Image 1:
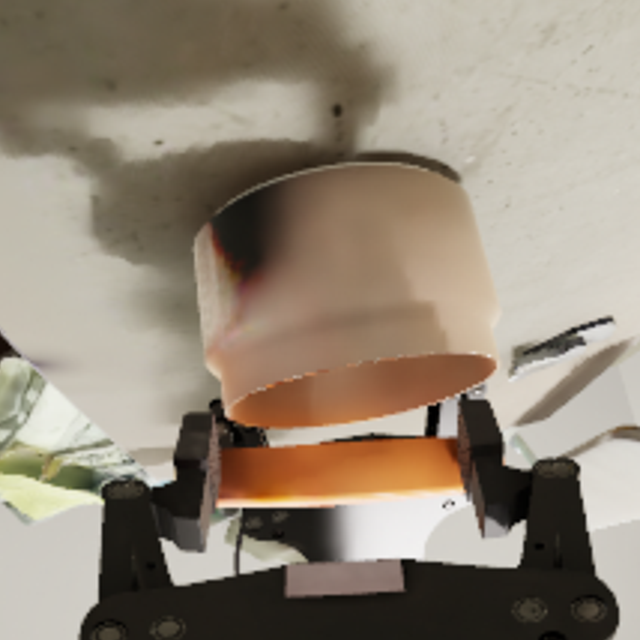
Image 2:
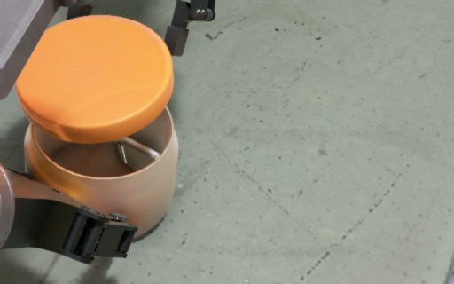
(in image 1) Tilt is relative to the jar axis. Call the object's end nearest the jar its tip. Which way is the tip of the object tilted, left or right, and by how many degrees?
Right, 6 degrees
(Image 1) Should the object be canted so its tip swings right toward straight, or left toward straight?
Left
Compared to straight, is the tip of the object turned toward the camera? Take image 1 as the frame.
Yes
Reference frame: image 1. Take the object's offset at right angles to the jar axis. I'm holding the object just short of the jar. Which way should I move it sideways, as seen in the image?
Right.
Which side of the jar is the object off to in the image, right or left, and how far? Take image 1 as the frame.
Left, 10.3 mm
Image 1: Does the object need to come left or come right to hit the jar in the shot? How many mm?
Right, 10.3 mm
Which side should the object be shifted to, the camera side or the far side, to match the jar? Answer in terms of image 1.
The far side, 12.4 mm.
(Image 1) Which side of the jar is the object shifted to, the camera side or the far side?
The camera side, 12.4 mm.
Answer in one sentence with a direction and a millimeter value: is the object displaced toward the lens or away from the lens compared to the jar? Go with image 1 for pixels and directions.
It is displaced 12.4 mm toward the lens.
